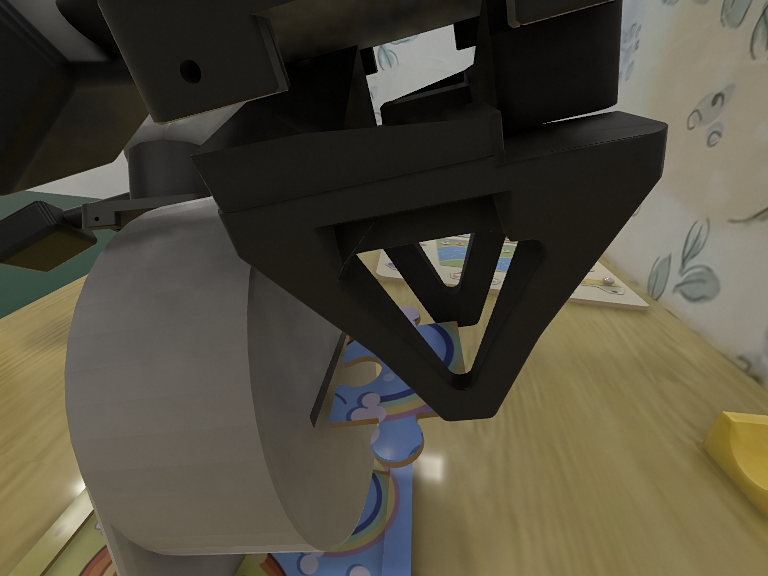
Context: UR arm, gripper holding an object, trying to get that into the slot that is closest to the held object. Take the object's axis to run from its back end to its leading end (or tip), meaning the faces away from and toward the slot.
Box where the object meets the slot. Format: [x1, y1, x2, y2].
[130, 146, 560, 576]
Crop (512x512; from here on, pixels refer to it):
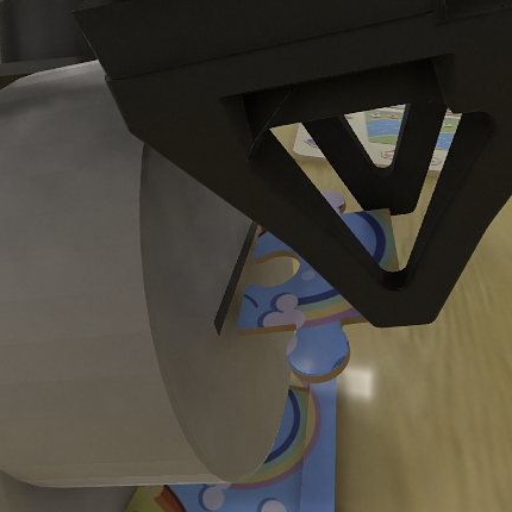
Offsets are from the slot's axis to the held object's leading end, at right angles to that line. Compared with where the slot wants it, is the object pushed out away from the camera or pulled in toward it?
Pulled in
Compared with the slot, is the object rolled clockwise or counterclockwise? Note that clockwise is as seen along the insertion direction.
Counterclockwise
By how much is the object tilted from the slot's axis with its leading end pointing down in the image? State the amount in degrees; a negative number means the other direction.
1.3
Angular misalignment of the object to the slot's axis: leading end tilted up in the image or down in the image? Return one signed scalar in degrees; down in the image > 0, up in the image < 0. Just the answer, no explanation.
1.3
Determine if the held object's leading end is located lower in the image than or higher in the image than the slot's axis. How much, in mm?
9.5 mm lower
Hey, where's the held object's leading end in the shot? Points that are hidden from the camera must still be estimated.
(250, 273)
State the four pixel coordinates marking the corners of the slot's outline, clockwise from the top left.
(266, 182), (269, 193), (218, 336), (213, 322)
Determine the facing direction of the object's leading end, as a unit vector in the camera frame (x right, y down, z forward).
[-0.97, 0.17, 0.17]
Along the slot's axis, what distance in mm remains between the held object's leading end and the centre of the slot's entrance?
2.2 mm
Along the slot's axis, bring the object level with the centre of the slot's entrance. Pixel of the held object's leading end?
(243, 274)
